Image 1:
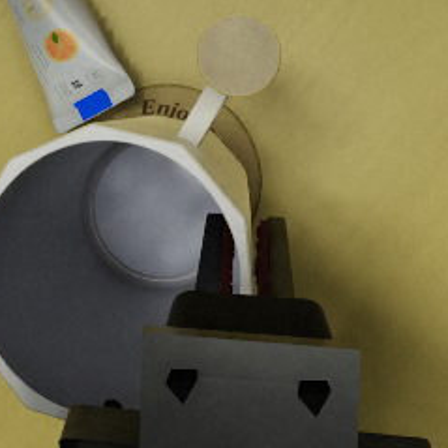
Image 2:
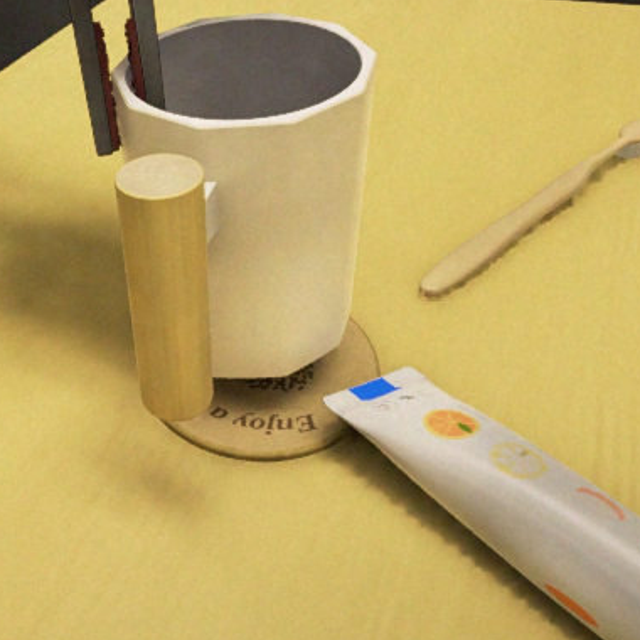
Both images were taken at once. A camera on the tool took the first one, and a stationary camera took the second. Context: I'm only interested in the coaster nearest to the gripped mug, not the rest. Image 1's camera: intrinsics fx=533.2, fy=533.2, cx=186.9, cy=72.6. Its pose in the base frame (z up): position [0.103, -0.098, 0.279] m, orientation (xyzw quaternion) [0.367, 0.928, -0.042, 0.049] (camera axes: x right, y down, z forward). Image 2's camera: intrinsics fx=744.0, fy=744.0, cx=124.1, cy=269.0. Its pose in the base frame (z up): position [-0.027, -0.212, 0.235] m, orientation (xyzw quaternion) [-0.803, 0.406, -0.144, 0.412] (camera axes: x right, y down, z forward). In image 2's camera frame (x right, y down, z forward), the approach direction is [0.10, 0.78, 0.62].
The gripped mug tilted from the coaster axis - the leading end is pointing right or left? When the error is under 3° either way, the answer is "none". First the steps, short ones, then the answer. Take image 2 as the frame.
Leading end at [244, 304]
50 mm back along its center line: [243, 203]
If it were straight, that would be at [244, 202]
The difference has a component of 1.6 px left
At about 2.75 px/mm, that's 1.6 / 2.75 = 0.6 mm
Its tail end leans asin(0.6 / 50) = 1° that way, so its leading end points right
Final answer: none
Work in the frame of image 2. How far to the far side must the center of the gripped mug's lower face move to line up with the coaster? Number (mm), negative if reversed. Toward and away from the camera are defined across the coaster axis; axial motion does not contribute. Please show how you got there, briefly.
Image 2: leading end at [244, 304], coaster at [256, 358]
Image 1: leading end at [162, 204], coaster at [164, 179]
Let g be the gap along the axis, d the offset away from image 2's camera, and s the offset to the right in image 2
s ≈ -4.9 mm
In image 2 it looks 22.0 mm out along the axis: 0.7 g + 0.71 d + 0.01 s = 22.0
In image 1 it looks 8.7 mm out along the axis: 0.22 g + 0.84 d + 0.5 s = 8.7
Solving: g = 24.6 mm, d = 6.8 mm
Final answer: -6.8
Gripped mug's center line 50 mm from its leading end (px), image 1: [142, 230]
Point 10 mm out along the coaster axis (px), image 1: [161, 183]
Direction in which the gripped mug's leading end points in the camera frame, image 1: [0.11, 0.06, 0.99]
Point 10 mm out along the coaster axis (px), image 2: [256, 341]
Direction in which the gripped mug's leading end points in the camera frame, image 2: [0.12, 0.77, 0.63]
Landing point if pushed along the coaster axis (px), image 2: [245, 346]
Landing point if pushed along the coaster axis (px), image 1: [170, 195]
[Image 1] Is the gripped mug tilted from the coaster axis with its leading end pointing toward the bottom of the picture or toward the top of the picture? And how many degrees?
Down, 1°
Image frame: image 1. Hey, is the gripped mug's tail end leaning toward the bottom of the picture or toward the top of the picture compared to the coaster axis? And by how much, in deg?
Up, 1°
